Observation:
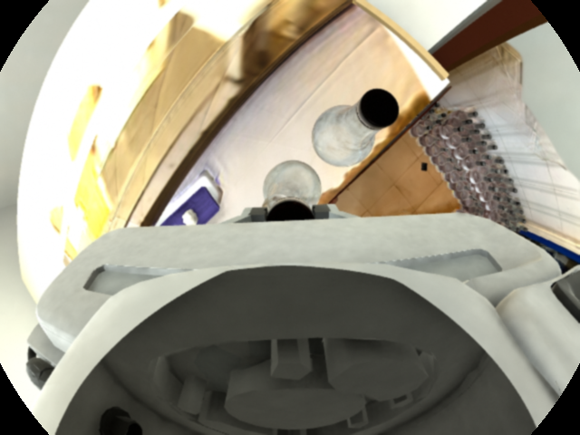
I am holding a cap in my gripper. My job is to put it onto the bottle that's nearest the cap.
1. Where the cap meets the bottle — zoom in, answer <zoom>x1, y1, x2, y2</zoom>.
<zoom>230, 180, 340, 290</zoom>
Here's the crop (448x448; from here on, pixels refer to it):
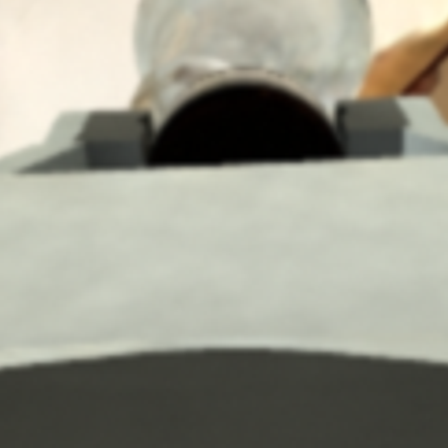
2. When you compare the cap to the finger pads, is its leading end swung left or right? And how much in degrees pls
Unclear from this view: somewhere between 27° left and 11° right. A closer look or another angle would help.
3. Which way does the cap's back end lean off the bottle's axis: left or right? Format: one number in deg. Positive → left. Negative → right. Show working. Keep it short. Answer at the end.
Leading end at (245, 158)
10 mm back along its center line: (246, 175)
If it were straight, that would be at (240, 175)
The difference has a component of 6.3 px right
At about 6.69 px/mm, that's 6.3 / 6.69 = 0.9 mm
Its back end leans asin(0.9 / 10) = 5° that way, so its leading end points left
=> -5
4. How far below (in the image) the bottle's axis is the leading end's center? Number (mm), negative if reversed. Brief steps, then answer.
Leading end at (245, 158), bottle at (186, 139)
Gap along the axis ≈ 21.0 mm
Pushed straight on, it lands at (255, 129)
Its miss has a component of 11.7 px up in the image
Scale that way ≈ 5.33 px/mm
Offset = 11.7 / 5.33 = 2.2 mm
=> -2.2
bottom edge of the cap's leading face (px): (245, 246)
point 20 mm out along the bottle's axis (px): (168, 168)
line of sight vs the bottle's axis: 16°
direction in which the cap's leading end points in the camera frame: [-0.01, -0.24, 0.97]
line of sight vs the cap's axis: 14°
